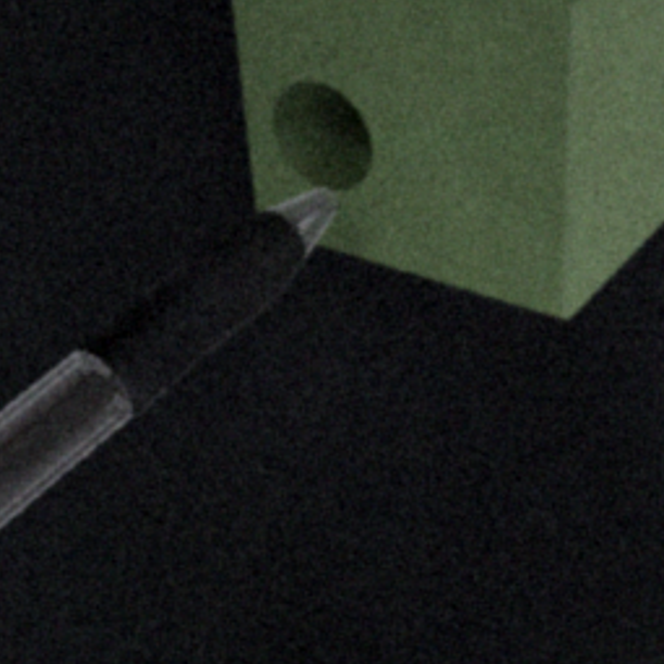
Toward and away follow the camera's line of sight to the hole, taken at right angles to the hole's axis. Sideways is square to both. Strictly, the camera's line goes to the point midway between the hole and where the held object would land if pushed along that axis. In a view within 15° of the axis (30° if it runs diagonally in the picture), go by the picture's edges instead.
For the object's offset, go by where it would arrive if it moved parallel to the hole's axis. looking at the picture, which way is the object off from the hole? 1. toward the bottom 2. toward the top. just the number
1

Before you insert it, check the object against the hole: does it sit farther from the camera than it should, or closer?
Closer

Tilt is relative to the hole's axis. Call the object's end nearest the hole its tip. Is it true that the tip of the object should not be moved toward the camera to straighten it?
Yes

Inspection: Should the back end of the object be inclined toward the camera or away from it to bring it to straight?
The back end should be inclined 8.8° toward the camera.

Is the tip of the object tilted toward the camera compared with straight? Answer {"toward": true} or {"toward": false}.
{"toward": true}
